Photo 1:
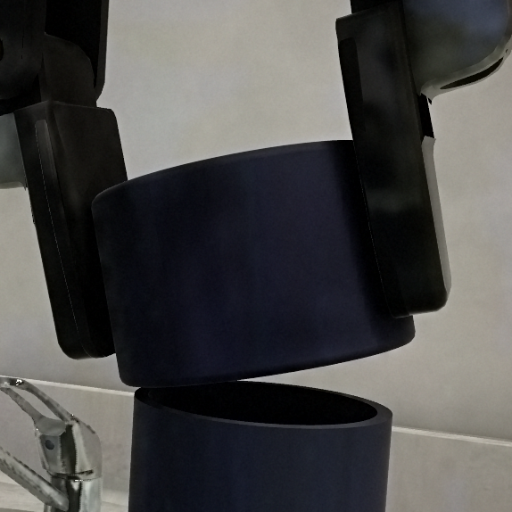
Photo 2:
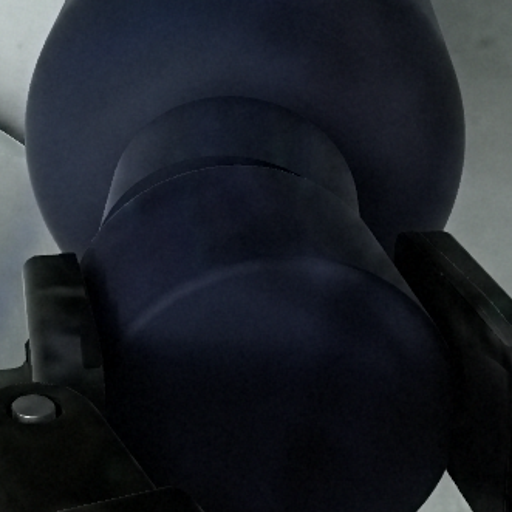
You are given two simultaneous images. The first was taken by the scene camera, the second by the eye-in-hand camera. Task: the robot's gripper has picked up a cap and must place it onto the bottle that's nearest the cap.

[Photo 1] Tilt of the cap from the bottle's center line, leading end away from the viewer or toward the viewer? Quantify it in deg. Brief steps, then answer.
If it were straight, the cap would be seen about 83° from end-on
It's seen about 85° from end-on
Its tail end leans 85 - 83 = 2° away from the viewer, so its leading end points toward the viewer
So: 2 deg toward

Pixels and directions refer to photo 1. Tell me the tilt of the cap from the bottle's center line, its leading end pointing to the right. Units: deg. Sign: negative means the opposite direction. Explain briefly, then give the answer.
Leading end at [264, 361]
20 mm back along its center line: [241, 225]
If it were straight, that would be at [273, 223]
The difference has a component of 31.5 px to the left
At about 7.0 px/mm, that's 31.5 / 7.0 = 4.5 mm
Its tail end leans asin(4.5 / 20) = 13° that way, so its leading end points to the right
So: 13

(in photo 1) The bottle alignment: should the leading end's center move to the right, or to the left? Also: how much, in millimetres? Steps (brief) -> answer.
Leading end at [264, 361], bottle at [260, 400]
Gap along the axis ≈ 5.5 mm
Pushed straight on, it lands at [262, 398]
Its miss has a component of 1.7 px to the right
Scale that way ≈ 7.0 px/mm
Offset = 1.7 / 7.0 = 0.2 mm
So: 0.2 mm left

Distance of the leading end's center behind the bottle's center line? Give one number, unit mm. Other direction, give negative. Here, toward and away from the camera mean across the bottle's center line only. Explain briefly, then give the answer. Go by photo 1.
Photo 1: leading end at [264, 361], bottle at [260, 400]
Photo 2: leading end at [226, 309], bottle at [226, 277]
Let g be the gap along the axis, d the offset away from photo 1's camera, and s the offset to the right in photo 1
s ≈ 0.2 mm
In photo 1 it looks 5.7 mm out along the axis: 0.99 g + 0.17 d = 5.7
In photo 2 it looks 4.2 mm out along the axis: 0.49 g + 0.82 d + 0.28 s = 4.2
Solving: g = 5.4 mm, d = 1.8 mm
So: 1.8
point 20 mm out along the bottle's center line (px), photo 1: [269, 261]
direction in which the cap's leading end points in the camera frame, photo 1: [0.17, 0.99, 0.00]
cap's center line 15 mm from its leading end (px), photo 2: [250, 370]
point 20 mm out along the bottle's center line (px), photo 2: [220, 358]
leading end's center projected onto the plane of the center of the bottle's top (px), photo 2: [228, 289]
